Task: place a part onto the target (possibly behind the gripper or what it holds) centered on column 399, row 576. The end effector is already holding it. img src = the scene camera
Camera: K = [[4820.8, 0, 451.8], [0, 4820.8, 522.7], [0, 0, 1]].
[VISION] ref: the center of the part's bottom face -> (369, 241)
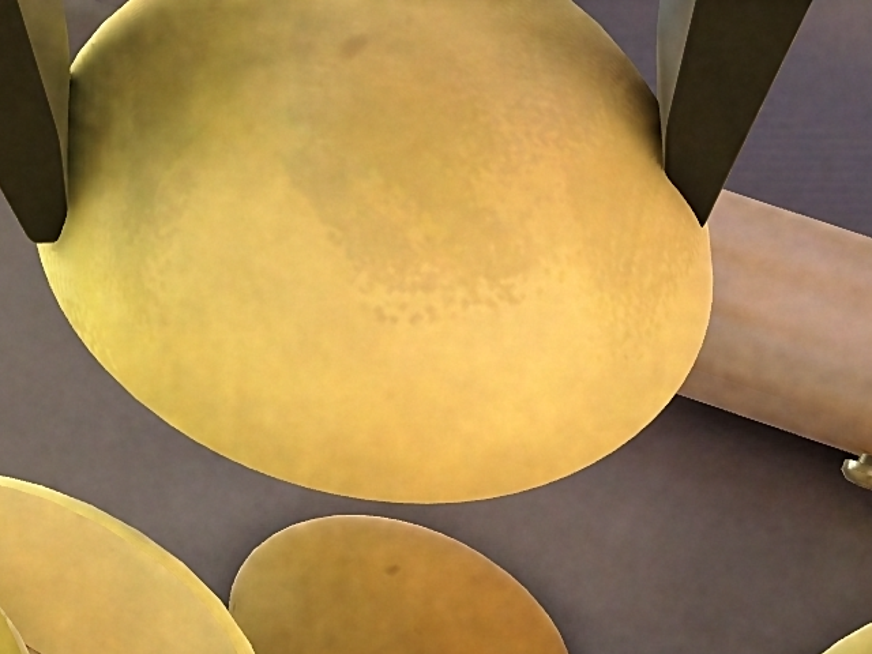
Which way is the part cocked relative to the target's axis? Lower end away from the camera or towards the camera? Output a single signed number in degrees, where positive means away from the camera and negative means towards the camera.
10.8
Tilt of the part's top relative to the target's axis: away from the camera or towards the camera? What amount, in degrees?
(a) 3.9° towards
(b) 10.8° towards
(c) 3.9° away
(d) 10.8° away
b
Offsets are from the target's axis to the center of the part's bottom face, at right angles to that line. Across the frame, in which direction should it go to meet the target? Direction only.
right
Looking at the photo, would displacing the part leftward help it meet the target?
No
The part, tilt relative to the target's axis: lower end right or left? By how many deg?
Right, 0.2°
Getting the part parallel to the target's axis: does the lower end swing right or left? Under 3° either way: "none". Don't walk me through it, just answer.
none
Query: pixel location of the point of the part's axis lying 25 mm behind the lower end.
(371, 86)
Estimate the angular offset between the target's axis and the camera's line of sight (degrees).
42.8°
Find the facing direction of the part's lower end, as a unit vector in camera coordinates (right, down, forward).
[-0.02, 0.54, 0.84]
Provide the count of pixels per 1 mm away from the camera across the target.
6.9
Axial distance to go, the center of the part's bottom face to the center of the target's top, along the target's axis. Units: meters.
0.0488 m
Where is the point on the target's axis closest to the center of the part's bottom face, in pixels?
(407, 242)
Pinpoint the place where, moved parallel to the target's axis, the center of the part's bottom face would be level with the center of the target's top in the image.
(364, 575)
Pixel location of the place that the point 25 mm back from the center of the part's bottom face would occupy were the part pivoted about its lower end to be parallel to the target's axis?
(372, 50)
